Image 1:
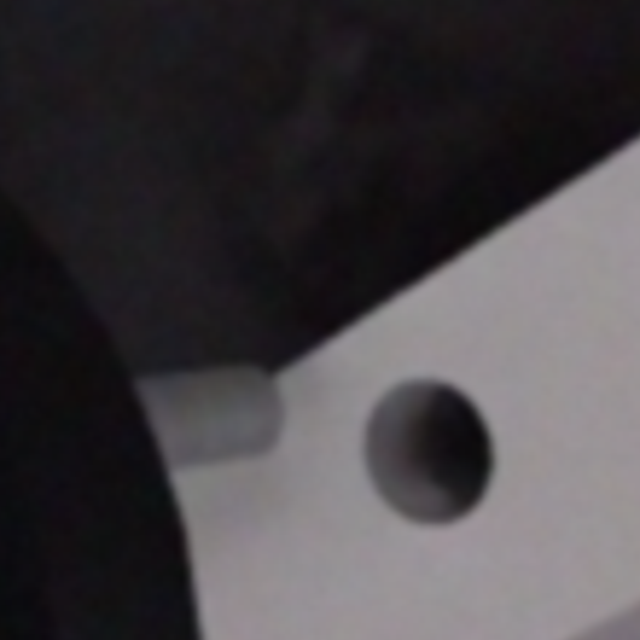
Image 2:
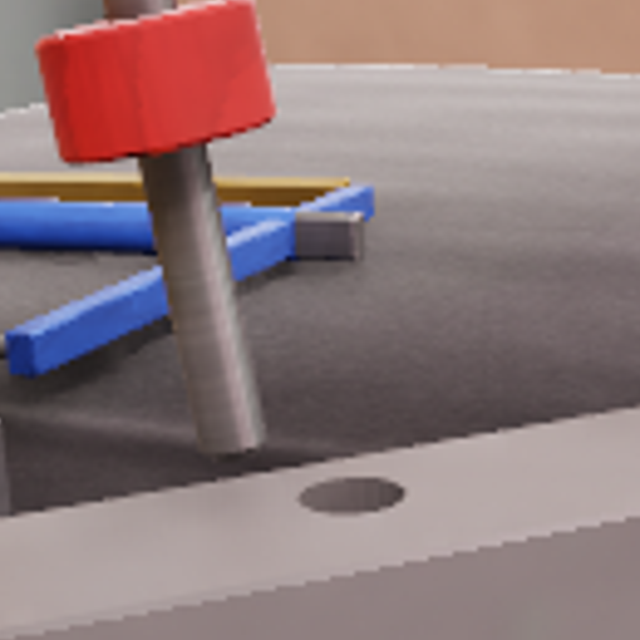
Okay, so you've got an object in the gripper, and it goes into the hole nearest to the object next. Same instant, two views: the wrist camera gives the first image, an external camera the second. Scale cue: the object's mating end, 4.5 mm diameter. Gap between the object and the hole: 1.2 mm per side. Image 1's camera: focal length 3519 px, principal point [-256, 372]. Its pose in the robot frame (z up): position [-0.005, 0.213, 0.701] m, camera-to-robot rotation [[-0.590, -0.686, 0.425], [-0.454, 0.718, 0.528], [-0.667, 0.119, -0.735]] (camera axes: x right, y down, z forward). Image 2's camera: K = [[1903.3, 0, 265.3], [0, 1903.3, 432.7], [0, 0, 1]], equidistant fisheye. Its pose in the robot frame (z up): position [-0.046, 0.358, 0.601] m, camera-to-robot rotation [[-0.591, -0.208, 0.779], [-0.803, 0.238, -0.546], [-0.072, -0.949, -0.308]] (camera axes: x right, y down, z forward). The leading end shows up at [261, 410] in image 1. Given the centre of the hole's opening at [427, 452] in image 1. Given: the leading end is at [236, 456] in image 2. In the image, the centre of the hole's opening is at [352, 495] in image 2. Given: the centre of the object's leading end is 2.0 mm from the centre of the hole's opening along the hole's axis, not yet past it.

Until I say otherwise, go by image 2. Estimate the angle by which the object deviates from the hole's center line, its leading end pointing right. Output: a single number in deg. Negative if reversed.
7
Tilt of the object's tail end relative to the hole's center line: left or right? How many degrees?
Left, 7°
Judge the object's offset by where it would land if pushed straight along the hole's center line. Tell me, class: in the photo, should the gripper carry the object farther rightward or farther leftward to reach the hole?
It should carry it farther rightward.
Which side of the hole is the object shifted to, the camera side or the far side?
The far side, 3.6 mm.
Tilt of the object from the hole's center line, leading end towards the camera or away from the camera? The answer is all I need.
Towards
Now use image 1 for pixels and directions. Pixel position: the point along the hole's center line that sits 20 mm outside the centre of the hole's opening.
[181, 516]
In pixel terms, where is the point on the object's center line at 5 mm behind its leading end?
[189, 420]
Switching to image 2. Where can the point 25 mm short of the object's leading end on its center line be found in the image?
[156, 78]
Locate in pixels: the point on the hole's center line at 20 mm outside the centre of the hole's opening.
[332, 185]
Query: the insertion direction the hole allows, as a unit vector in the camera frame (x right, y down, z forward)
[0.07, 0.95, 0.31]
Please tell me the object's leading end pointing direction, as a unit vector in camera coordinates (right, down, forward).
[0.20, 0.95, 0.26]
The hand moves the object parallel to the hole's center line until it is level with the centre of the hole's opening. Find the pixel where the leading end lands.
[238, 485]
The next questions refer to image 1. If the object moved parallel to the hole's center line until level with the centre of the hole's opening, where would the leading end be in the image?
[284, 405]
